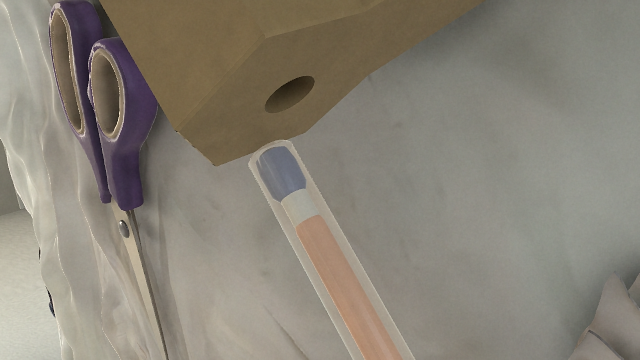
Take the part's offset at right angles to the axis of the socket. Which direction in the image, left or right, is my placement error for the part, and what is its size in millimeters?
Left, 7.9 mm
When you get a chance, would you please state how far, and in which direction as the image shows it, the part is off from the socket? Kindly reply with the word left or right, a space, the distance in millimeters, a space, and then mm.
left 7.9 mm
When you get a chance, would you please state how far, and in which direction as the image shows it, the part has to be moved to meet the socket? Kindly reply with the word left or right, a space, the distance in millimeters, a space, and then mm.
right 7.9 mm
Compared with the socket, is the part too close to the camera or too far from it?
Too close
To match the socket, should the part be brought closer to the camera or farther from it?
Farther
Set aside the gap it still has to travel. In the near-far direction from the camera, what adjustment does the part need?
Move it farther from the camera.
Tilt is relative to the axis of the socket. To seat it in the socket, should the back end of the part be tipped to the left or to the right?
right
